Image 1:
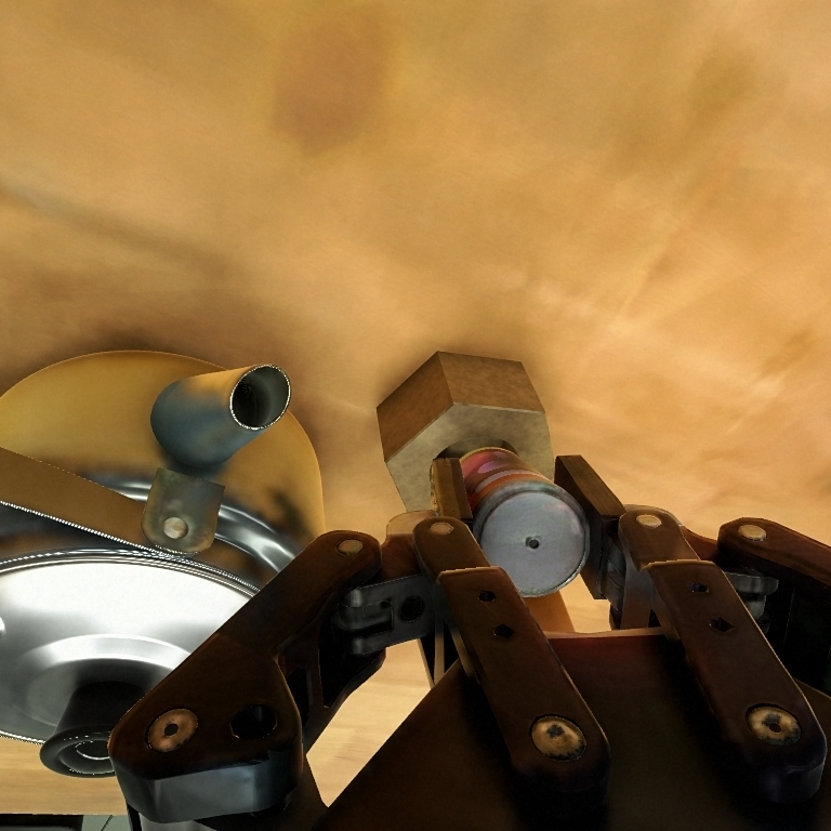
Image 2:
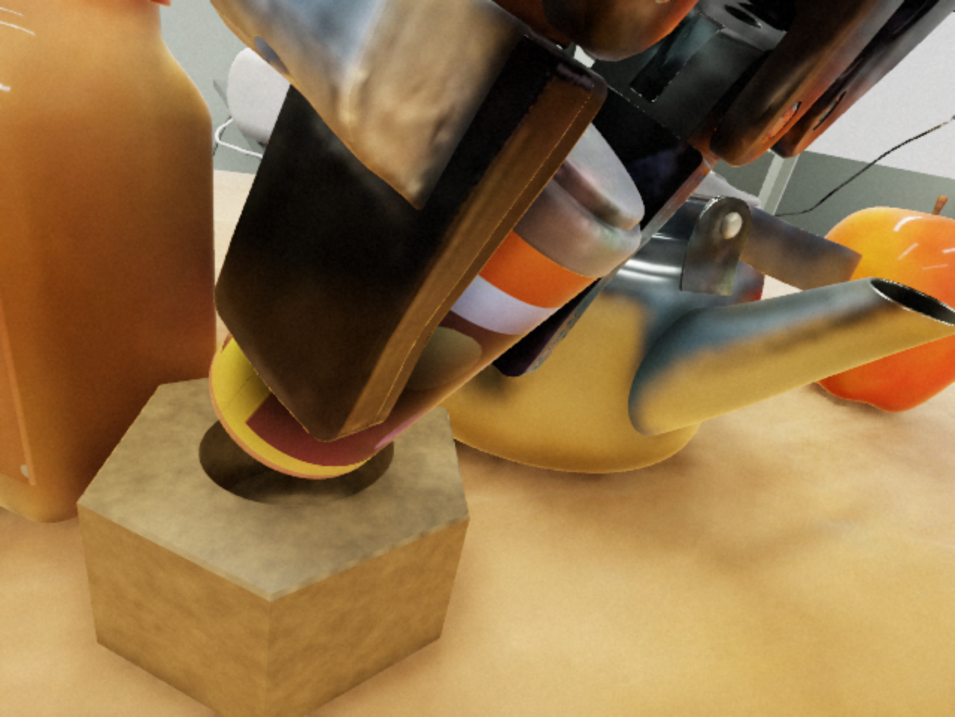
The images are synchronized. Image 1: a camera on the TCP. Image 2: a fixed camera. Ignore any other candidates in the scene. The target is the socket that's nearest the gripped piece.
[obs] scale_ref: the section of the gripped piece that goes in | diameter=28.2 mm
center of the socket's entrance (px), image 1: [474, 470]
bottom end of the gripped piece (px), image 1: [489, 488]
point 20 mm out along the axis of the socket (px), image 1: [489, 516]
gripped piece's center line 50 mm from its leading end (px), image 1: [519, 537]
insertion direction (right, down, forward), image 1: [-0.15, -0.64, 0.75]
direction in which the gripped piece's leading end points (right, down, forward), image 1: [-0.02, -0.11, 0.99]
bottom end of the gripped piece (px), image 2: [298, 400]
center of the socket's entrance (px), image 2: [302, 443]
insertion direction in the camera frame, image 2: [-0.19, 0.89, 0.42]
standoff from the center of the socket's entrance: 10.1 mm
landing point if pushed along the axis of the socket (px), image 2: [295, 454]
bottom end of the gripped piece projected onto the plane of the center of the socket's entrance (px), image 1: [482, 465]
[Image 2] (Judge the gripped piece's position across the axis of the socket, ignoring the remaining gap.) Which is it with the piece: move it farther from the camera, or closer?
Move it farther from the camera, 2.8 mm.
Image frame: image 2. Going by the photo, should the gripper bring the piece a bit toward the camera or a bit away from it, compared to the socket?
A bit away from the camera, 2.8 mm.
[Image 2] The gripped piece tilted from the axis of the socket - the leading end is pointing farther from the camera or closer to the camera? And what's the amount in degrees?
farther, 24°
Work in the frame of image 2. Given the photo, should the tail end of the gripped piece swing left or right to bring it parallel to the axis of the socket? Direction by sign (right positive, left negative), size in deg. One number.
-26
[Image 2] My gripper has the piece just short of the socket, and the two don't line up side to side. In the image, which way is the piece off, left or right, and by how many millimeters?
Left, 1.0 mm
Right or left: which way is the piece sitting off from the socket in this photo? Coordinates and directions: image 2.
left
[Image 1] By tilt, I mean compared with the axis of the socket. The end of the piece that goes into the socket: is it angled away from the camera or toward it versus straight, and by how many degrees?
Away from the camera, 34°
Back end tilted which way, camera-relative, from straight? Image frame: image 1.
Toward the camera.
